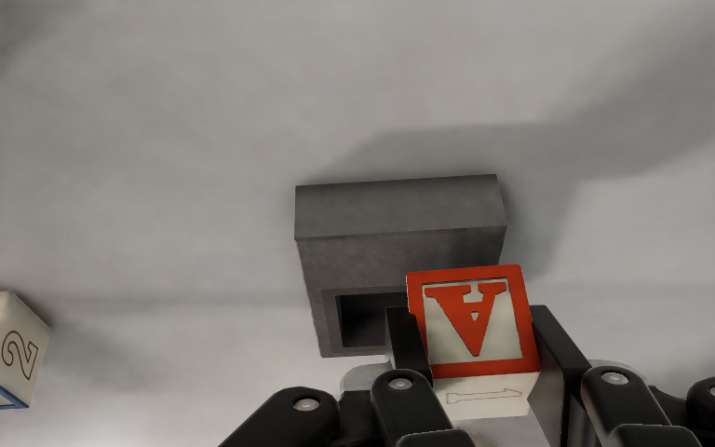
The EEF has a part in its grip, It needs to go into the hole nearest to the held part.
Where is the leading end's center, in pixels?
(462, 295)
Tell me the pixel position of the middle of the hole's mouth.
(394, 320)
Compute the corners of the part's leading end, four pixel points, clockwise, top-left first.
(405, 271), (520, 261), (512, 316), (411, 324)
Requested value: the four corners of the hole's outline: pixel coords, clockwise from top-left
(334, 295), (453, 288), (445, 342), (342, 347)
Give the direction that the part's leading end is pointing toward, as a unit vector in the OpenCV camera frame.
[-0.03, -0.81, 0.59]
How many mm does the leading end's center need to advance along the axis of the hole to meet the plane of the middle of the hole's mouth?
8 mm
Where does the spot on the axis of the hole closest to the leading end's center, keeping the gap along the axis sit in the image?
(395, 342)
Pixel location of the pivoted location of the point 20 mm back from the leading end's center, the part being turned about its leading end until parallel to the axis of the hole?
(472, 361)
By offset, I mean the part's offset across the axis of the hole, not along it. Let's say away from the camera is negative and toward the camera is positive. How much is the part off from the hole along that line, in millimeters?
+26 mm
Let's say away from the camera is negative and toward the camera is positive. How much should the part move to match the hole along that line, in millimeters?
-26 mm
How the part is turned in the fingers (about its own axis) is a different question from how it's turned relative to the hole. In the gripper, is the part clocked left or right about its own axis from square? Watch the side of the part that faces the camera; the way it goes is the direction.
Left
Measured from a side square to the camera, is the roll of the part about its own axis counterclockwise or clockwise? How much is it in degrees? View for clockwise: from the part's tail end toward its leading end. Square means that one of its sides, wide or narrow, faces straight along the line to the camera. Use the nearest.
4° clockwise
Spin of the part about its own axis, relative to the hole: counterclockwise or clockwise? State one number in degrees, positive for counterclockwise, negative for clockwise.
4
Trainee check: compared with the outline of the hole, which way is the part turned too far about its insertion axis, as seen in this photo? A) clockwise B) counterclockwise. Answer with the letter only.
B
